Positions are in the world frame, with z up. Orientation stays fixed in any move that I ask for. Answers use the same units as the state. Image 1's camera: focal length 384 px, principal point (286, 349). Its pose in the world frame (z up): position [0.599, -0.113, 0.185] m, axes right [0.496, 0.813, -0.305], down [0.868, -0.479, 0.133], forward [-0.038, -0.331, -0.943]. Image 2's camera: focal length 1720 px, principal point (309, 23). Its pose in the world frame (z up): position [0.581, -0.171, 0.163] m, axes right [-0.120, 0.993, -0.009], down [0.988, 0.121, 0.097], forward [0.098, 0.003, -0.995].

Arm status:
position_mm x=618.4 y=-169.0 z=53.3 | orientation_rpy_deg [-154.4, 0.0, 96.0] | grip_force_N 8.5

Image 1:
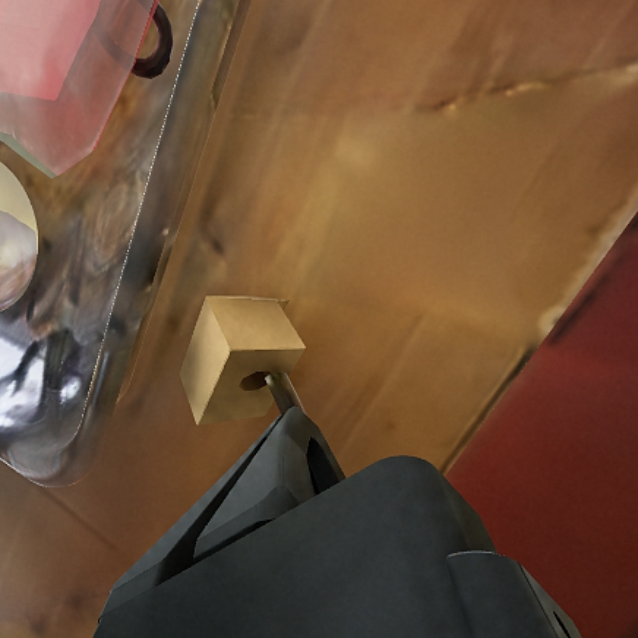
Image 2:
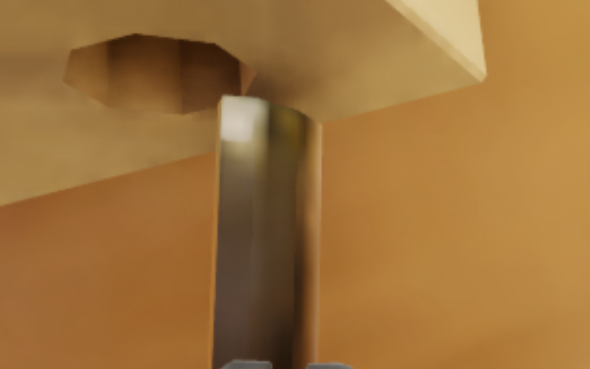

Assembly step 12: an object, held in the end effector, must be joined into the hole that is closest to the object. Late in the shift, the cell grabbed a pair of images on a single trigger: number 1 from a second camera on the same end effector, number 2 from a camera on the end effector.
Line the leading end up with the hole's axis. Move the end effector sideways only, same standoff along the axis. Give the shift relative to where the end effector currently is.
x=0.2 y=-7.6 z=2.4
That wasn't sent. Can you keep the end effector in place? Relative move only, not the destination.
x=0.0 y=0.0 z=0.0
